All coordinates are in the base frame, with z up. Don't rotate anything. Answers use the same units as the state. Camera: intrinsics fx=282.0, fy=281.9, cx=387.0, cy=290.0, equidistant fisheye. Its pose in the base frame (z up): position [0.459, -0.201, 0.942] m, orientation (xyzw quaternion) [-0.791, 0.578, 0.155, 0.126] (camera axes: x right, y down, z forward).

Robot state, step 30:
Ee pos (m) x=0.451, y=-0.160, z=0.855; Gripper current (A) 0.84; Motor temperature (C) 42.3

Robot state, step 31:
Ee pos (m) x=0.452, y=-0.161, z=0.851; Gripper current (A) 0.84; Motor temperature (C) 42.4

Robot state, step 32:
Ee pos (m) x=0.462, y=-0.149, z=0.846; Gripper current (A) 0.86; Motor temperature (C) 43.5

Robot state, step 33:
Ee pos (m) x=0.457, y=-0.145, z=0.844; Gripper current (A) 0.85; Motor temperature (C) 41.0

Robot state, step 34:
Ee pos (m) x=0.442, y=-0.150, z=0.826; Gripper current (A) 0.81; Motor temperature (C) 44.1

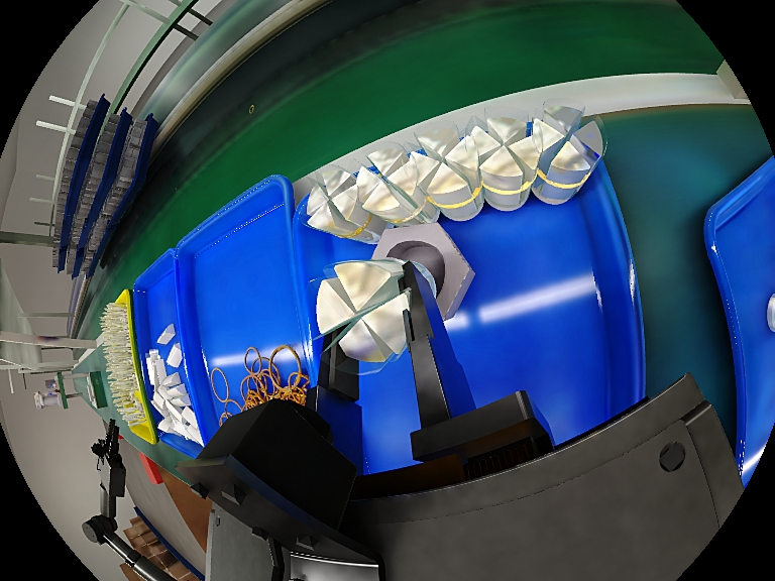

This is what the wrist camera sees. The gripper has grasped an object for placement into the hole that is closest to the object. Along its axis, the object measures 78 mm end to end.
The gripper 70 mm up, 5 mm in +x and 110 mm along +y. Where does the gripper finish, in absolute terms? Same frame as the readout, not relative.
x=0.447, y=-0.040, z=0.896
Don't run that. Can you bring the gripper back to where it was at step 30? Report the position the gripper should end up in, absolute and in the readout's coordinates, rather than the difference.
x=0.451, y=-0.160, z=0.855
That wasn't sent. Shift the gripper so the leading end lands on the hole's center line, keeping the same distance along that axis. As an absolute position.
x=0.453, y=-0.147, z=0.826
